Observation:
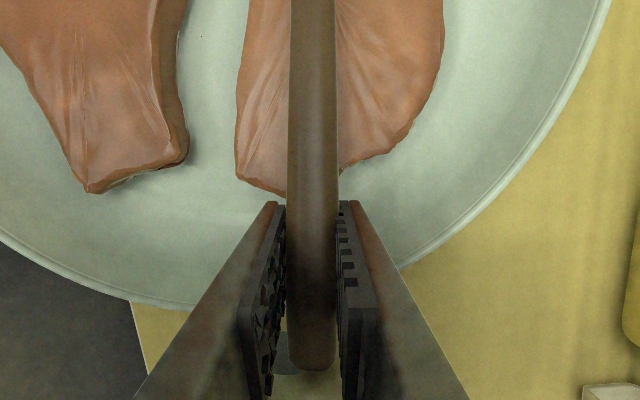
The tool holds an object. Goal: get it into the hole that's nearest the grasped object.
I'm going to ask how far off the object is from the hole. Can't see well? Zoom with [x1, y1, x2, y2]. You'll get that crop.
[210, 120, 490, 400]
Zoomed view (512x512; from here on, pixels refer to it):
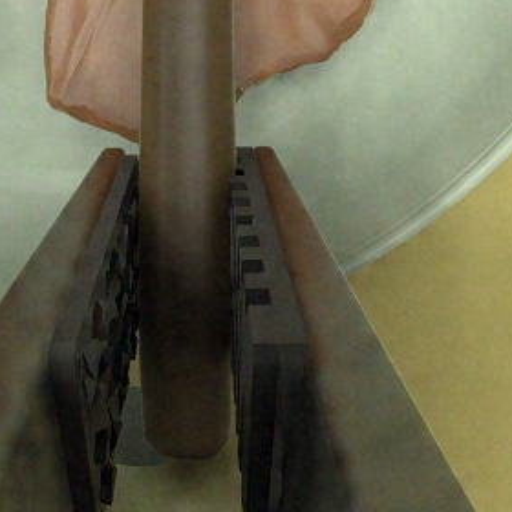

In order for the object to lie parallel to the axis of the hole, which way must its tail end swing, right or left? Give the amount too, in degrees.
0°

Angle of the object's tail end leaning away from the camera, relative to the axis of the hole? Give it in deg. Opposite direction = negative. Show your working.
If it were straight, the object would be seen about 45° from end-on
It's seen about 51° from end-on
Its tail end leans 51 - 45 = 6° away from the camera, so its leading end points towards the camera
So: 6

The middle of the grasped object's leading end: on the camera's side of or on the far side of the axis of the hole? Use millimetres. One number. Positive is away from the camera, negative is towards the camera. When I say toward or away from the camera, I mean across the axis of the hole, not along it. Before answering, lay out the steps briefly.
Leading end at x=187, y=444, hole at x=135, y=422
Gap along the axis ≈ 0.5 mm
Pushed straight in, it lands at x=187, y=447
Its miss has a component of 28.4 px towards the camera
Scale that way ≈ 5.33 px/mm
Offset = 28.4 / 5.33 = 5.3 mm
So: -5.3

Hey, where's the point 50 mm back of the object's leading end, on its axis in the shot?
x=187, y=106

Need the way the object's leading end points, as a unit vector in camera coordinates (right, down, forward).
[0.00, 1.00, 0.10]

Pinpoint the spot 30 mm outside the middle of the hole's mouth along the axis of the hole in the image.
x=133, y=244

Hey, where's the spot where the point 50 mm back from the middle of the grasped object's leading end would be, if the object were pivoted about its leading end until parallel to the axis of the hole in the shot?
x=192, y=108

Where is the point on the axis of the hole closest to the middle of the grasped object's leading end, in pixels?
x=135, y=419

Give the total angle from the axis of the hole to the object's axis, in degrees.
5°
